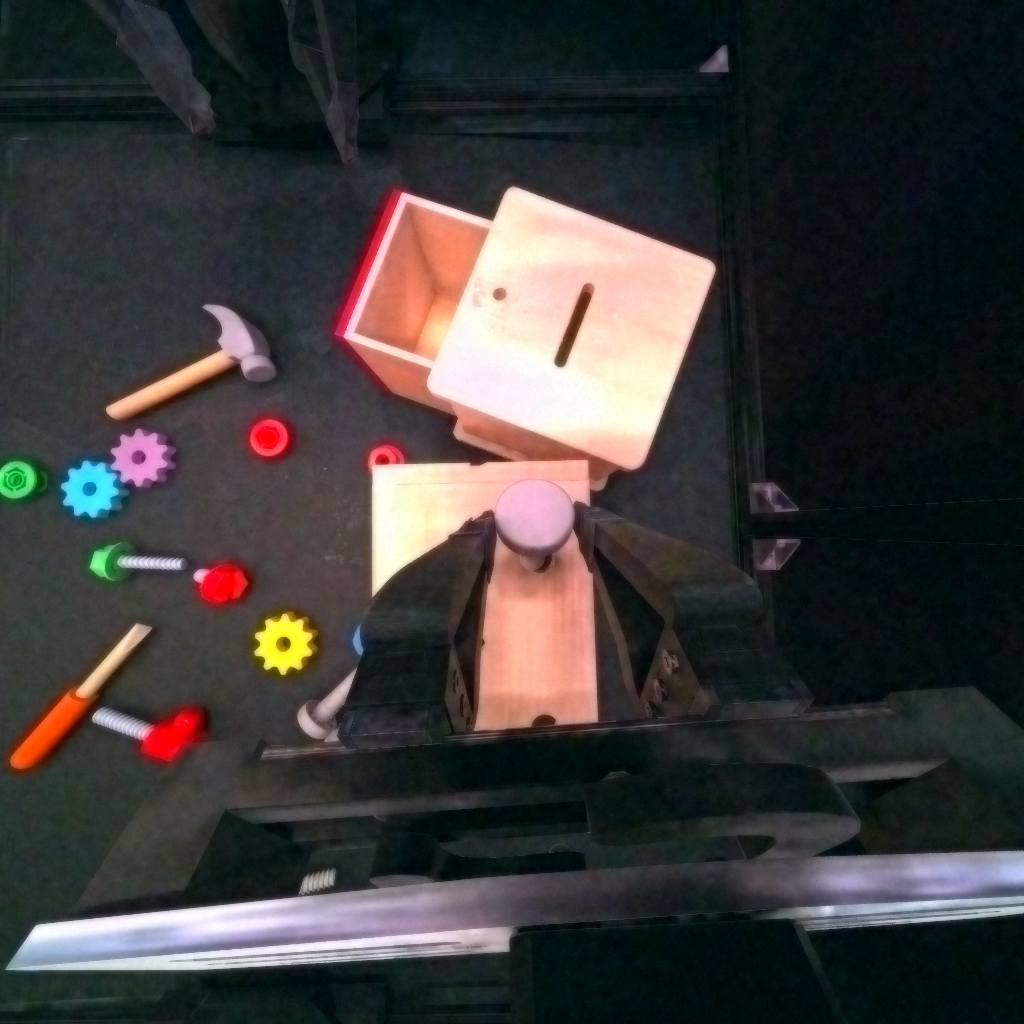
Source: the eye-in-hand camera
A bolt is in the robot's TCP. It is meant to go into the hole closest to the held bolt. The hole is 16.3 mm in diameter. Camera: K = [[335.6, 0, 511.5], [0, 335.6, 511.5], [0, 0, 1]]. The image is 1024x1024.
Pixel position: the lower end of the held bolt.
(532, 558)
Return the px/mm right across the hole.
1.7
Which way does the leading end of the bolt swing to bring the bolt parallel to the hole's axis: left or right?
left
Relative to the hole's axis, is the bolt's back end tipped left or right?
left
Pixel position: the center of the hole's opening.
(540, 558)
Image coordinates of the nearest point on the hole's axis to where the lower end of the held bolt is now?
(541, 559)
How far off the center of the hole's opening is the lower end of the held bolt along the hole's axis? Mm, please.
Unclear from nearly end-on: roughly 0 to 12 mm. A side view would help.
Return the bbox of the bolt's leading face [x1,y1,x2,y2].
[520, 547, 544, 570]
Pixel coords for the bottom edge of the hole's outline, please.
(540, 572)
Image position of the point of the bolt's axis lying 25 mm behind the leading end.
(533, 540)
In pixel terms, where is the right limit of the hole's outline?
(554, 558)
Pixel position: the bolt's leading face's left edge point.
(519, 558)
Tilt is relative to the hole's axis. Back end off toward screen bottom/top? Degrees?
Toward screen top, 26°
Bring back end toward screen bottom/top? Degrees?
Toward screen bottom, 26°
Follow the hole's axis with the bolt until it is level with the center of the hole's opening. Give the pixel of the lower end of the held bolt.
(531, 558)
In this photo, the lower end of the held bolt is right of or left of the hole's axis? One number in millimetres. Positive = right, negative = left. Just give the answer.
-5.0
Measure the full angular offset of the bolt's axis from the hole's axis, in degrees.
26
